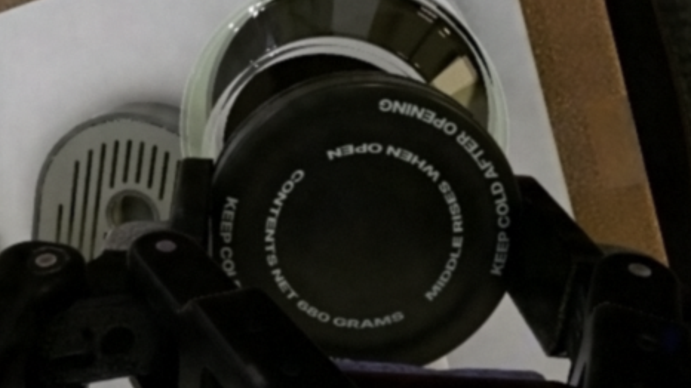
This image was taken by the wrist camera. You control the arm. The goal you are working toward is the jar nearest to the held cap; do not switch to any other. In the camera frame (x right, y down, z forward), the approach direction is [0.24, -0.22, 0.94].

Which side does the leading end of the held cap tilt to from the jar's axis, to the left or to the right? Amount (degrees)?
Left, 13.6°
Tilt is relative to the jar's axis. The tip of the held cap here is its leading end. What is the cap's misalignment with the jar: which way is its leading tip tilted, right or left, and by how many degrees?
Left, 13.6 degrees
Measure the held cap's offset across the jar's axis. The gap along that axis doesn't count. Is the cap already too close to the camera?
No
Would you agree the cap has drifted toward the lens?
No
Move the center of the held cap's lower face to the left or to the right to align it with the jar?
Left
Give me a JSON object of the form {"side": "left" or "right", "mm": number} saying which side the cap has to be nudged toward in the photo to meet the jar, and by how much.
{"side": "left", "mm": 10.2}
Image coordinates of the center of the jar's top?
(322, 170)
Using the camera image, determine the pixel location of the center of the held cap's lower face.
(355, 222)
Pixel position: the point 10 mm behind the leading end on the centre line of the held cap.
(364, 239)
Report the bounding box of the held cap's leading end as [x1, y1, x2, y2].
[201, 70, 510, 360]
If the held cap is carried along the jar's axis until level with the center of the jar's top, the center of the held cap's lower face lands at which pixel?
(359, 201)
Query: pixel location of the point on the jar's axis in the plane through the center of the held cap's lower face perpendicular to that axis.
(315, 188)
